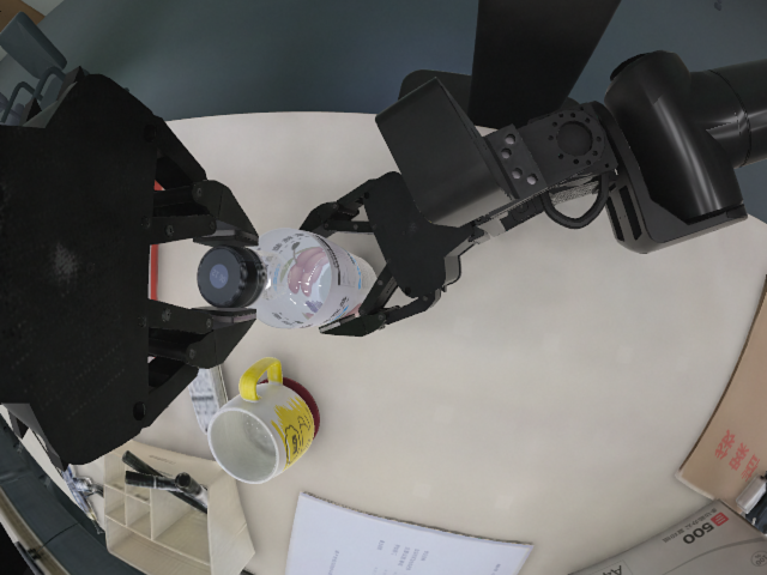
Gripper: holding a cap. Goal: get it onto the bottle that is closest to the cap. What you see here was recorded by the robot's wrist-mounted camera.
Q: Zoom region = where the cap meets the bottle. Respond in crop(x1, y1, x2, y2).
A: crop(190, 210, 310, 330)
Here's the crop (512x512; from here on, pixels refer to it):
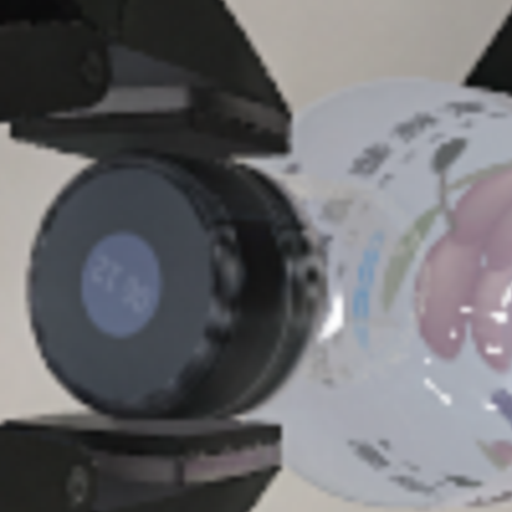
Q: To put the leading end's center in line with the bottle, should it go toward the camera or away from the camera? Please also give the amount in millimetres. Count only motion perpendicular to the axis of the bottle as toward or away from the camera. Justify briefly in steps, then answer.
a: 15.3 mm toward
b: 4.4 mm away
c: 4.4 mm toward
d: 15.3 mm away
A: Leading end at [218, 289], bottle at [259, 270]
Gap along the axis ≈ 2.2 mm
Pushed straight on, it lands at [227, 290]
Its miss has a component of 29.2 px away from the camera
Scale that way ≈ 6.69 px/mm
Offset = 29.2 / 6.69 = 4.4 mm
Answer: c
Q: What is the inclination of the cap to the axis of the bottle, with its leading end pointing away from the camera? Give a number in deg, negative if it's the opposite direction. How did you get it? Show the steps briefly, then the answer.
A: If it were straight, the cap would be seen about 33° from end-on
It's seen about 33° from end-on
Its tail end leans 33 - 33 = 0°
Answer: 0
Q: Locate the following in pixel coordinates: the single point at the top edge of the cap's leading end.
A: [233, 160]
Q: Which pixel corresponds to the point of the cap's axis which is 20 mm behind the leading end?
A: [122, 283]
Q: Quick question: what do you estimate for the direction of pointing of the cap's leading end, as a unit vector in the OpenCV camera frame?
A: [0.16, 0.01, 0.99]
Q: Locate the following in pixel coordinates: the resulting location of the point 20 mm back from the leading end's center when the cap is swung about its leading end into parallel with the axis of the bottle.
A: [123, 279]
